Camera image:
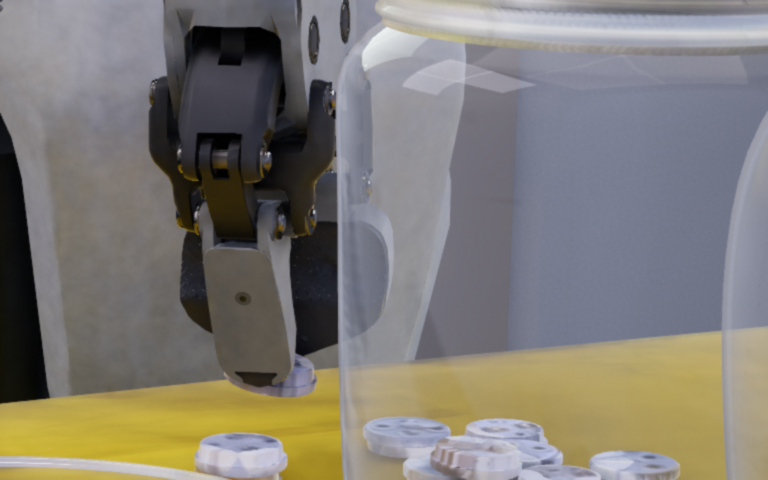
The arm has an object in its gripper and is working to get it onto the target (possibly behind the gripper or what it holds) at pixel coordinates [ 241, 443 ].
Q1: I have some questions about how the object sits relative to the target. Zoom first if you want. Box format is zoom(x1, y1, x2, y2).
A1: zoom(170, 260, 370, 460)
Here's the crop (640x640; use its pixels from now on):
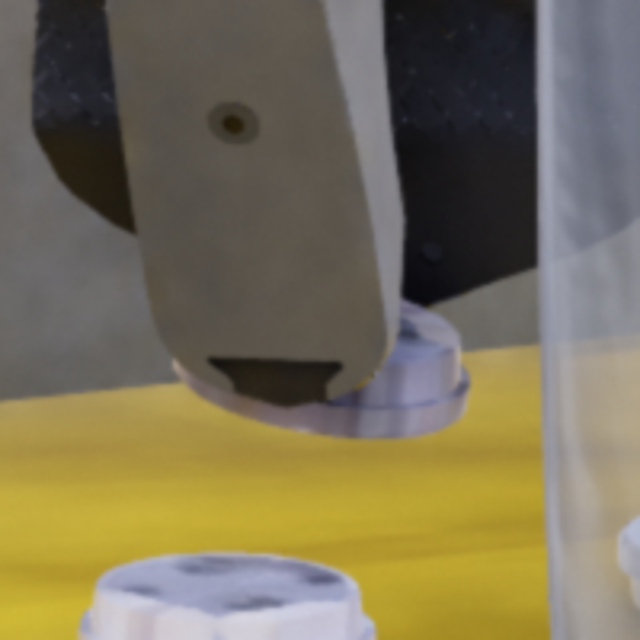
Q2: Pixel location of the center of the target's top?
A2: (227, 585)
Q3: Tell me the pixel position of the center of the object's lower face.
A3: (318, 390)
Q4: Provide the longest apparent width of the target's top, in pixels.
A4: 265 px
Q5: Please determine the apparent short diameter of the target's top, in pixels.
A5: 68 px
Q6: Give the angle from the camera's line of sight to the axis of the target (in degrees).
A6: 75°
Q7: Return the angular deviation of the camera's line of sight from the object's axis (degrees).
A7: 72°
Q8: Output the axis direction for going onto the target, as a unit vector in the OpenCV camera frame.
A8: [-0.03, 0.98, 0.18]
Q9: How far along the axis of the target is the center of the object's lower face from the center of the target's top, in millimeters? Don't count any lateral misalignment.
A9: 16.2 mm
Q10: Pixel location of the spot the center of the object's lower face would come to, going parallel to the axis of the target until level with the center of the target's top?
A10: (314, 570)
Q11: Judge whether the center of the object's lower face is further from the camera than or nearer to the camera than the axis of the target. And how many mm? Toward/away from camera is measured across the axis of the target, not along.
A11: further, 5.8 mm
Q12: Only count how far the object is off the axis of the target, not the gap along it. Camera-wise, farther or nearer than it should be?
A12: Farther
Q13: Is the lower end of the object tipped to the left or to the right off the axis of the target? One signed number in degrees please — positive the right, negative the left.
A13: -8
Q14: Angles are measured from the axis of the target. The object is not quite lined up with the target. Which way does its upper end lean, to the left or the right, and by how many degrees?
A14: To the right, 8°
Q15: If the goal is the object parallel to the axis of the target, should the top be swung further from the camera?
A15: yes
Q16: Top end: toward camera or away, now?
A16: toward
